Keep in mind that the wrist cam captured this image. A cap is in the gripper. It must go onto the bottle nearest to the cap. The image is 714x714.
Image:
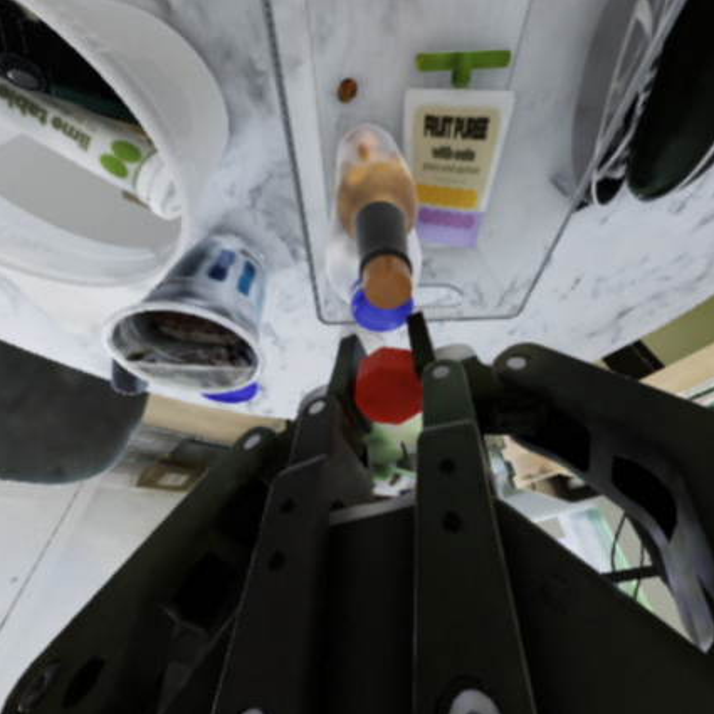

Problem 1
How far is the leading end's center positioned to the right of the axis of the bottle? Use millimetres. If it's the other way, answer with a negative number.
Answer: -4.1
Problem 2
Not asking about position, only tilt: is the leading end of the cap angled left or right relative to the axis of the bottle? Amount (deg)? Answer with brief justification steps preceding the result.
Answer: Leading end at [391, 375]
10 mm back along its center line: [390, 391]
If it were straight, that would be at [394, 399]
The difference has a component of 2.6 px left
At about 2.96 px/mm, that's 2.6 / 2.96 = 0.9 mm
Its tail end leans asin(0.9 / 10) = 5° that way, so its leading end points right
So: 5 degrees right
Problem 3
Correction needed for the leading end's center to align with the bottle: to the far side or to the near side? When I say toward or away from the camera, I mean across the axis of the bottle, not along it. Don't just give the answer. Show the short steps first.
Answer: Leading end at [391, 375], bottle at [388, 291]
Gap along the axis ≈ 34.6 mm
Pushed straight on, it lands at [382, 312]
Its miss has a component of 20.0 px to the far side
Scale that way ≈ 1.8 px/mm
Offset = 20.0 / 1.8 = 11.1 mm
So: Near side
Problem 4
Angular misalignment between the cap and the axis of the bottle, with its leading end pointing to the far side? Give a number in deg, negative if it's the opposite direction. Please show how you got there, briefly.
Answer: If it were straight, the cap would be seen about 55° from end-on
It's seen about 32° from end-on
Its tail end leans 55 - 32 = 23° to the near side, so its leading end points to the far side
So: 23
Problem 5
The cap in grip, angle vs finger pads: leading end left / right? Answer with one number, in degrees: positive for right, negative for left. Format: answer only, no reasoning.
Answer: 0
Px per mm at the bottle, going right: 2.4
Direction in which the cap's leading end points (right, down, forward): [0.01, -0.44, 0.90]
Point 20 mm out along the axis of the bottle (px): [394, 324]
